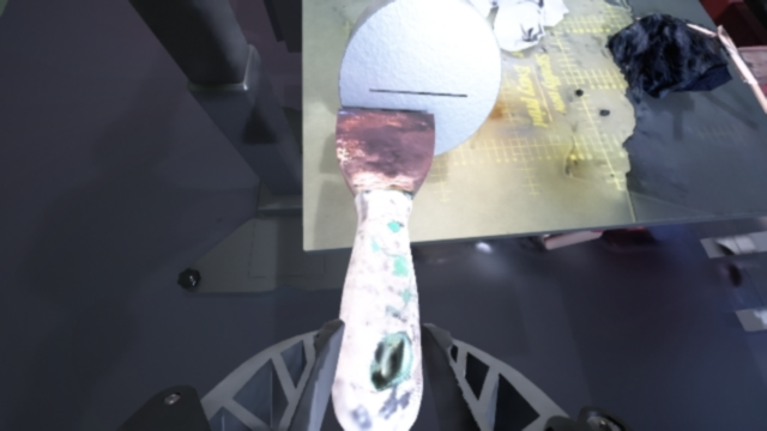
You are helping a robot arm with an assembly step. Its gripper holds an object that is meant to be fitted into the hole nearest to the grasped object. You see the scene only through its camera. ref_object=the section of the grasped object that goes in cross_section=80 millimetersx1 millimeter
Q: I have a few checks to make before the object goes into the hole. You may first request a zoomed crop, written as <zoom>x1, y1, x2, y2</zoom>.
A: <zoom>230, 11, 650, 431</zoom>
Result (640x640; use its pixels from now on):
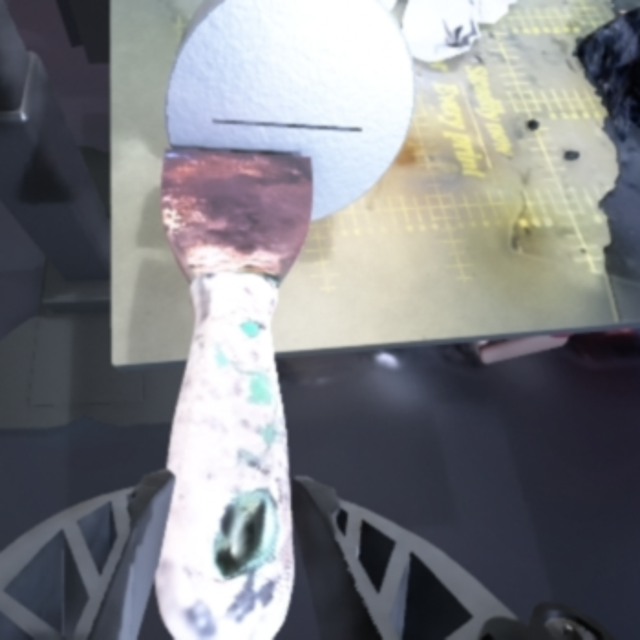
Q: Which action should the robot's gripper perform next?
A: Shift the object 27.9 mm right and 8.5 mm to the near side. Then slide it straight in.
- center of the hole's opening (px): (287, 125)
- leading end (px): (238, 153)
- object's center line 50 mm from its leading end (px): (237, 205)
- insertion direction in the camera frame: [0.01, -0.74, 0.68]
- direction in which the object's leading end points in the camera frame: [0.02, -0.74, 0.67]
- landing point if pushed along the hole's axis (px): (238, 146)
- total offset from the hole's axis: 29.2 mm
